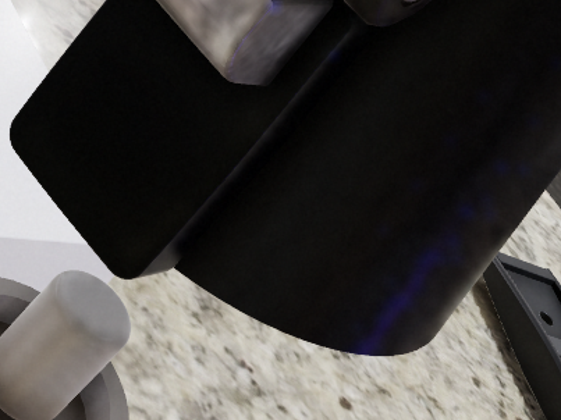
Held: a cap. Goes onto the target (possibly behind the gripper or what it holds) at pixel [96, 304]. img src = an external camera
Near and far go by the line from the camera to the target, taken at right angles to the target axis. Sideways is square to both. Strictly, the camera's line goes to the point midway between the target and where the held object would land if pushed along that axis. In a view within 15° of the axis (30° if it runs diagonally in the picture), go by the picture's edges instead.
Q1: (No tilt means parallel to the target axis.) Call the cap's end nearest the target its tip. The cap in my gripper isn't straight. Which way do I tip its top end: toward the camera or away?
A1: Toward the camera.
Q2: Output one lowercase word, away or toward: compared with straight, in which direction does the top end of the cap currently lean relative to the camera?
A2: away
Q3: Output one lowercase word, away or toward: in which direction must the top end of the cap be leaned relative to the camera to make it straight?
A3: toward
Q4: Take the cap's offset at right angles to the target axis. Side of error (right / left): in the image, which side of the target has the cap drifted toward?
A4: Right
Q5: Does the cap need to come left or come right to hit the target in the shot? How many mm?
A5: Left, 4.6 mm
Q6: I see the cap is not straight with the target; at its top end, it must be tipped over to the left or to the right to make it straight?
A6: It must be tipped to the right.
